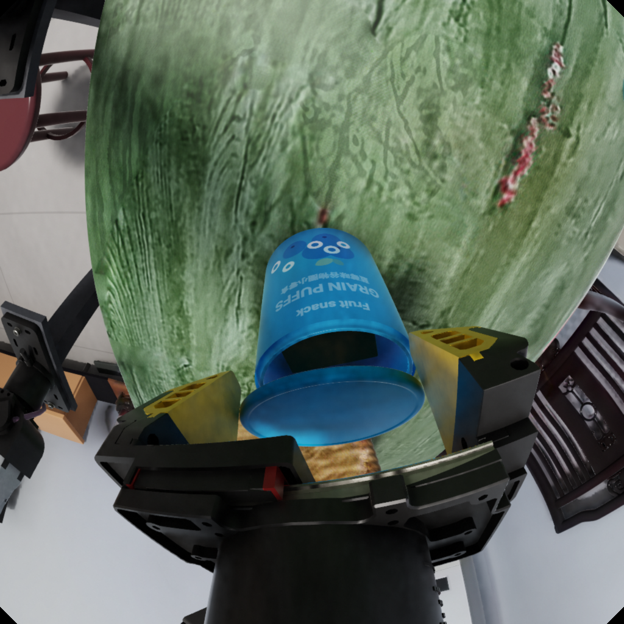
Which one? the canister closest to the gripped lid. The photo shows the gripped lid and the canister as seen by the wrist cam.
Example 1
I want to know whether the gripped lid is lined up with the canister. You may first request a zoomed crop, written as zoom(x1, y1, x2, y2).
zoom(120, 230, 450, 560)
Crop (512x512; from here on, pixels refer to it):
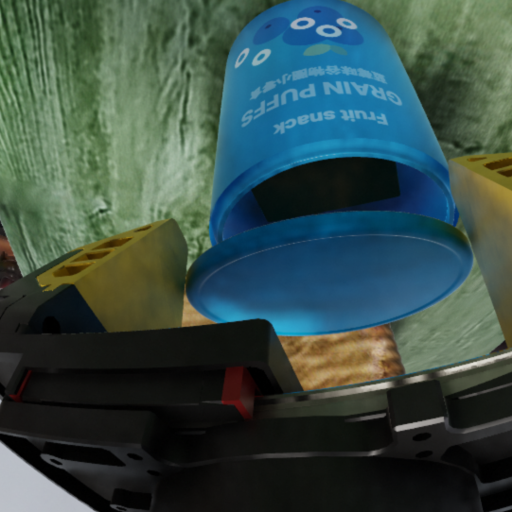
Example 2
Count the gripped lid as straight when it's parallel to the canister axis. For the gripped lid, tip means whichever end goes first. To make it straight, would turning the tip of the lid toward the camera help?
No
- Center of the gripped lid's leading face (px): (330, 283)
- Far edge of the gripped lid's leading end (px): (337, 322)
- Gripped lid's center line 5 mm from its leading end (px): (332, 296)
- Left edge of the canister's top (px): (220, 255)
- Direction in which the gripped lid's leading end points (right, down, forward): [-0.07, -0.75, 0.66]
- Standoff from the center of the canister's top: 17 mm
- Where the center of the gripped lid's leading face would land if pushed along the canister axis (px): (325, 245)
